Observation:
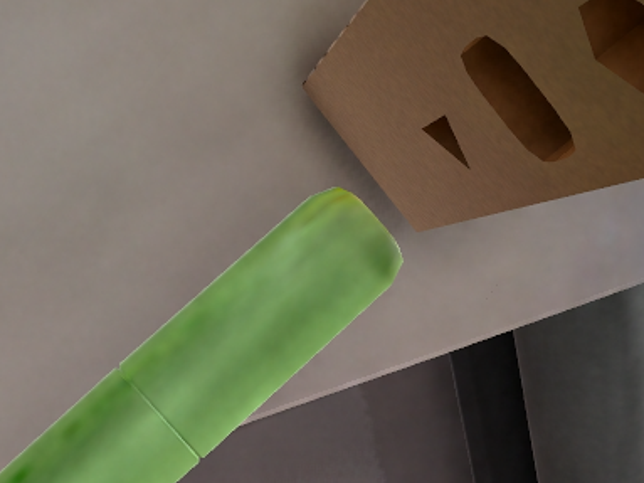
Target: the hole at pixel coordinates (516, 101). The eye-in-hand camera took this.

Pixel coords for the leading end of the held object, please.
x=370, y=222
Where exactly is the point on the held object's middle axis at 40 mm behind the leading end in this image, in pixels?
x=145, y=424
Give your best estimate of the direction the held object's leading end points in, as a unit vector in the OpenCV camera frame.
[0.74, -0.67, 0.01]
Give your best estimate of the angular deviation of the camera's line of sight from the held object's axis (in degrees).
73°
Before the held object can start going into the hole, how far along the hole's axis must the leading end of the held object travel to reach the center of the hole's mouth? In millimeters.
20.5 mm
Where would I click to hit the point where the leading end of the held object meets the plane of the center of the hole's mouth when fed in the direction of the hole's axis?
x=492, y=122
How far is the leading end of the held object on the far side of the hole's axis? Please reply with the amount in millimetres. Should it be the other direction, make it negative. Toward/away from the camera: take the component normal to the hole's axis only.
8.7
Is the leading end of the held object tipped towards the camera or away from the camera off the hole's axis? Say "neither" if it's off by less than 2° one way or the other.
Away
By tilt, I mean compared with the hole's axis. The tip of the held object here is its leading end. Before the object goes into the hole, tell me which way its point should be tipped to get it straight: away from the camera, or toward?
Toward
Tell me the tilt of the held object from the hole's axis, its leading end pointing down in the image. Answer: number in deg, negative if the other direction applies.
-3
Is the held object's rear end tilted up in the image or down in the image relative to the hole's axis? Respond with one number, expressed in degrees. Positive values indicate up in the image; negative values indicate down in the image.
-3
